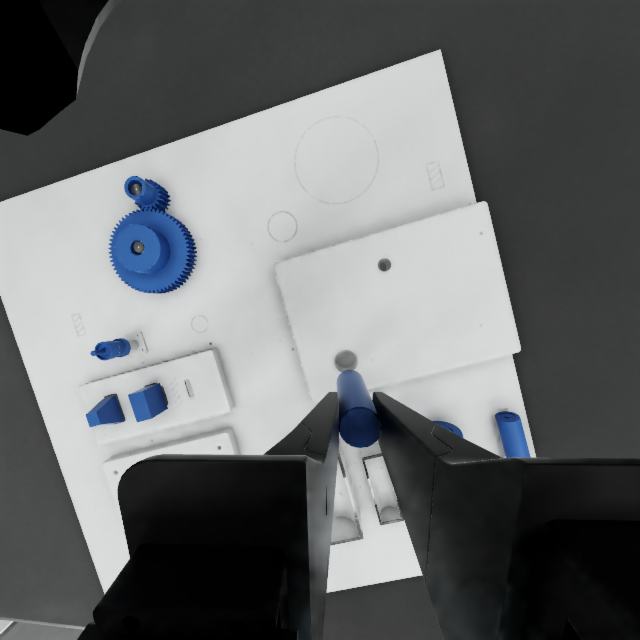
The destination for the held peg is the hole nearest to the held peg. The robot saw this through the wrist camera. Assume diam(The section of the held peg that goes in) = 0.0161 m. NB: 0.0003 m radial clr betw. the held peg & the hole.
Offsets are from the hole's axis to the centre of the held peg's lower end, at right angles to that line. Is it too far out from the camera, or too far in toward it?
Too far out from the camera, 5 mm.
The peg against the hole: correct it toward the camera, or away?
toward the camera
